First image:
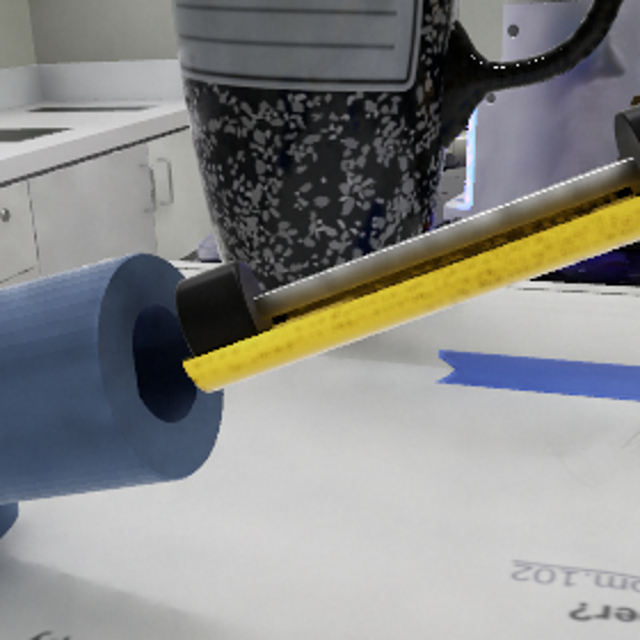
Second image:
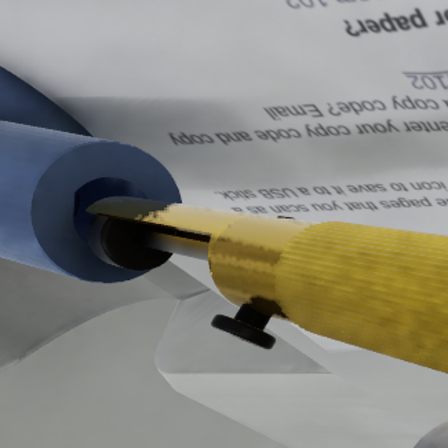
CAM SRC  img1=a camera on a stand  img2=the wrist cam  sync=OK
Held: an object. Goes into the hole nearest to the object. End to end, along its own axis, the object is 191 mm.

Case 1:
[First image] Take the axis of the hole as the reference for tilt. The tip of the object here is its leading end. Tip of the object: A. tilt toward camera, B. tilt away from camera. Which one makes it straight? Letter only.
B
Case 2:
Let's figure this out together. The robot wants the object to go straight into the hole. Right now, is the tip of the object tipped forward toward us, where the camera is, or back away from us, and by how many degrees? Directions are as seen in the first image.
Forward toward us, 13 degrees.
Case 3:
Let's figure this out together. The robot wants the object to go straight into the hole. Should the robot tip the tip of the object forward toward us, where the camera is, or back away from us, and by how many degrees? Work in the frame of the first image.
Back away from us, 13 degrees.
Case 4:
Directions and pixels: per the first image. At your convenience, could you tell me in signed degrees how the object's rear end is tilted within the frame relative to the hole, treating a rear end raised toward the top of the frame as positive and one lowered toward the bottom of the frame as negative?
+8°
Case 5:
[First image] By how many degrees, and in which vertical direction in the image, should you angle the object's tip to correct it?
8° up
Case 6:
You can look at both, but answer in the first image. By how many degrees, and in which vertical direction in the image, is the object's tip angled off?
8° down
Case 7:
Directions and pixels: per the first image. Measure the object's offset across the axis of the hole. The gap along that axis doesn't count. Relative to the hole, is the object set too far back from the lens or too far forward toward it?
Too far forward toward the lens, 1.8 mm.
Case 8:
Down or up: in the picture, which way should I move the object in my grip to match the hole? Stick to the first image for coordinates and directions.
down
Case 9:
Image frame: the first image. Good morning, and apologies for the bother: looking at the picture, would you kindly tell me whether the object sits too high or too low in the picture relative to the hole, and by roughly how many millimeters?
Too high, by 2.9 mm
